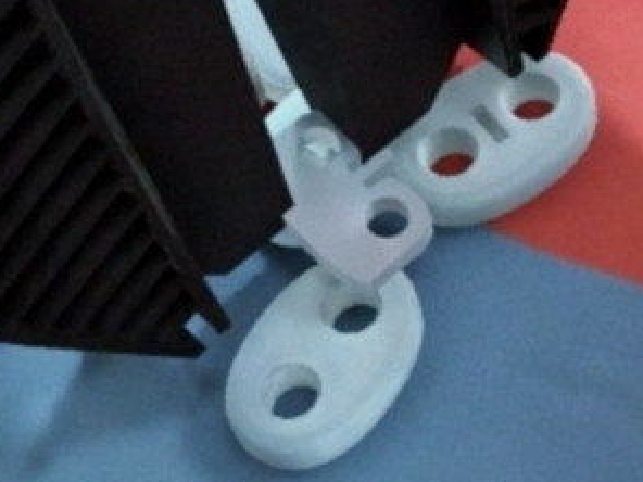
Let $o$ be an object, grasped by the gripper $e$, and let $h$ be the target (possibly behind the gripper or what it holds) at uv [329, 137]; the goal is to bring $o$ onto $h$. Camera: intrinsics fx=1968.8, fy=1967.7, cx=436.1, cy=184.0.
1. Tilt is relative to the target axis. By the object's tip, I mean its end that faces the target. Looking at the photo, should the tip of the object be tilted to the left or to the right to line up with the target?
To the right.
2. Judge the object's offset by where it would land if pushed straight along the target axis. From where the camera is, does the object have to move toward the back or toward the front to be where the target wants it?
back
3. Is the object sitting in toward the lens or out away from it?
in
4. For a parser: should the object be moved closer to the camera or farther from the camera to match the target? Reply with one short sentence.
It should be moved farther from the camera.
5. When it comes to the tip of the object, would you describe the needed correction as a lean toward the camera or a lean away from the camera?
Toward
